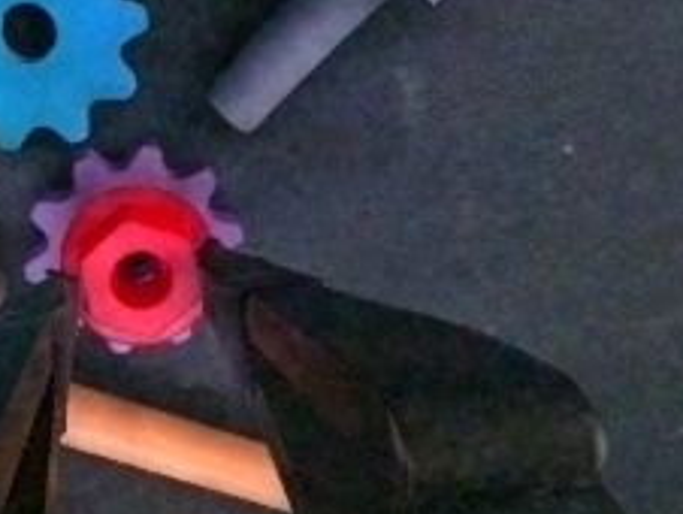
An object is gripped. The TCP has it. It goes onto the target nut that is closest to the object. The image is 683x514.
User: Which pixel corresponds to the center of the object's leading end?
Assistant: (137, 257)
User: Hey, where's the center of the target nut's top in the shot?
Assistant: (140, 278)
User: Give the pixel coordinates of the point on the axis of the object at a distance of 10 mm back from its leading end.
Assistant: (140, 275)
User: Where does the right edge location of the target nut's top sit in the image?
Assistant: (216, 265)
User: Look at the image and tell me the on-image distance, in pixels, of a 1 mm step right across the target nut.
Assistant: 4.4
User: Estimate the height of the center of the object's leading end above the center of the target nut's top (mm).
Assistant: 0.1 mm
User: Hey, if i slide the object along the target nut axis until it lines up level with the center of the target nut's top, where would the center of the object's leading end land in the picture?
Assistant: (137, 257)
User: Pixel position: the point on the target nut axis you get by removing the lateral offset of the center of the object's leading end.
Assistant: (140, 278)
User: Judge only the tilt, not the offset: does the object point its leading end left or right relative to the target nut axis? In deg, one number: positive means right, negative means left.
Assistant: -0.2
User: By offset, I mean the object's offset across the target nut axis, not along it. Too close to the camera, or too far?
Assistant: Too close.
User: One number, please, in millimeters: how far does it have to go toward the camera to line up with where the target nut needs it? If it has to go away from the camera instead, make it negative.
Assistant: -5.2 mm
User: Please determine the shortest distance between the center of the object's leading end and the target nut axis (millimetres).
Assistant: 5.2 mm
